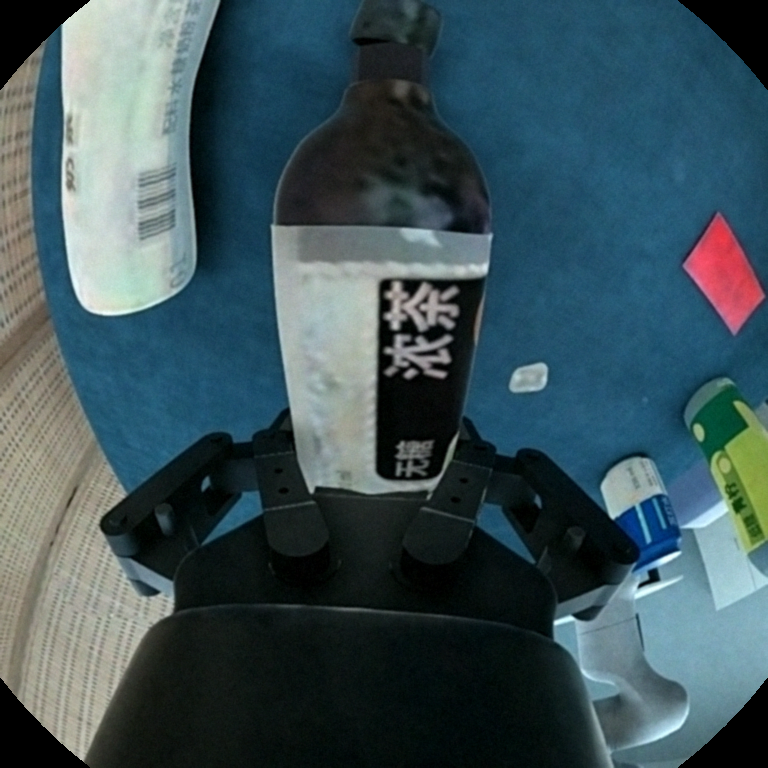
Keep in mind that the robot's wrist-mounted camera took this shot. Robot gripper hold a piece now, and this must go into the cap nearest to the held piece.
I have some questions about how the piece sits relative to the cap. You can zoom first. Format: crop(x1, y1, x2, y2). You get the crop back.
crop(190, 0, 580, 390)
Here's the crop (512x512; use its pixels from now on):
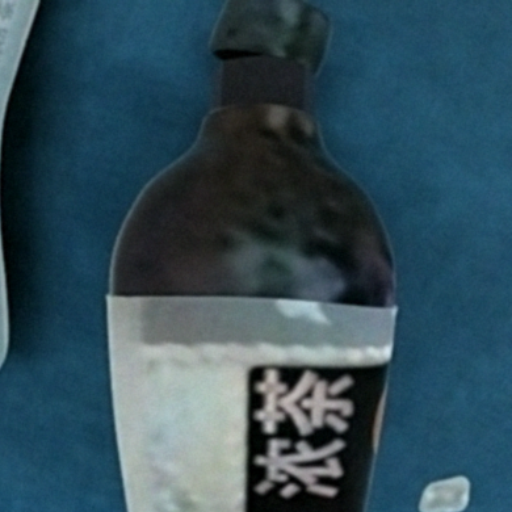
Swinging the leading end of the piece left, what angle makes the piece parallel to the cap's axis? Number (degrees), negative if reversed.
-12.6
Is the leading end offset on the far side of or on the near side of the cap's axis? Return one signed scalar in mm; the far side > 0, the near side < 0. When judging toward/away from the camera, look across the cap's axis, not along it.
-13.7
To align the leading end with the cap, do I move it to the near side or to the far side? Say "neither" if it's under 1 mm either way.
far side
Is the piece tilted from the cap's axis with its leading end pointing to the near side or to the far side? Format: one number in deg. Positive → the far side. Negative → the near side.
12.7
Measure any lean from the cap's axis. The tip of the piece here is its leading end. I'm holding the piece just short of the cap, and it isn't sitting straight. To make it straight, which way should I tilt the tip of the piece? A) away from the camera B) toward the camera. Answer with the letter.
B
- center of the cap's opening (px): [262, 63]
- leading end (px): [263, 74]
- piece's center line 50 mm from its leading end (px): [254, 275]
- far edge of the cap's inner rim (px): [259, 72]
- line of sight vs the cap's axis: 76.8°
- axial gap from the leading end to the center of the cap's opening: 5.9 mm
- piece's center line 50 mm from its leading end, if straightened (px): [207, 263]
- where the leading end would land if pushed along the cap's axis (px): [271, 53]
